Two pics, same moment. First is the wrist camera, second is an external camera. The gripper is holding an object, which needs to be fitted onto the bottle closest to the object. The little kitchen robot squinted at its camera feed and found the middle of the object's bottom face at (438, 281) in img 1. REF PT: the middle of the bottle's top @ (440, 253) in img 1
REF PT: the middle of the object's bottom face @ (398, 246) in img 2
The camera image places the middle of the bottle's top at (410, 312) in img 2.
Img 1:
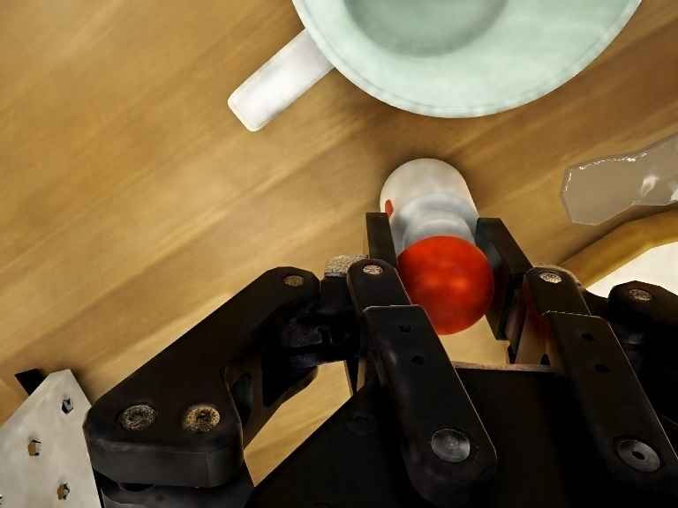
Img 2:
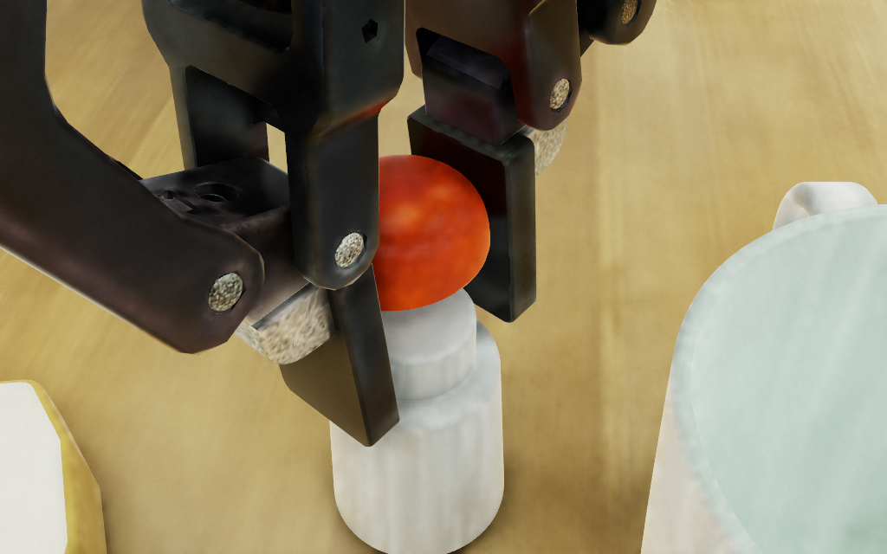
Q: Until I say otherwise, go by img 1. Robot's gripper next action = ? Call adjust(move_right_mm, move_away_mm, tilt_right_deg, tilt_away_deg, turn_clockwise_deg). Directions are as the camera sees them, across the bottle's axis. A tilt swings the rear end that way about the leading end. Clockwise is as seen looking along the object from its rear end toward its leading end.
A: adjust(2.6, -2.8, -1, -3, 0)
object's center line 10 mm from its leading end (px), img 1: (444, 299)
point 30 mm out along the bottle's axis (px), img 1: (455, 301)
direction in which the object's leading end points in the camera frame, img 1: [0.01, -0.45, 0.89]
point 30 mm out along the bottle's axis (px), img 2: (403, 169)
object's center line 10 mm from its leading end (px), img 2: (391, 199)
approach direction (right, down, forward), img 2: [0.01, 0.72, 0.69]
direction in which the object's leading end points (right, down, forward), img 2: [0.07, 0.72, 0.69]
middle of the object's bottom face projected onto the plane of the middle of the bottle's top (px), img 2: (401, 298)
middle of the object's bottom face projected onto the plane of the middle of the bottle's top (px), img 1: (434, 263)
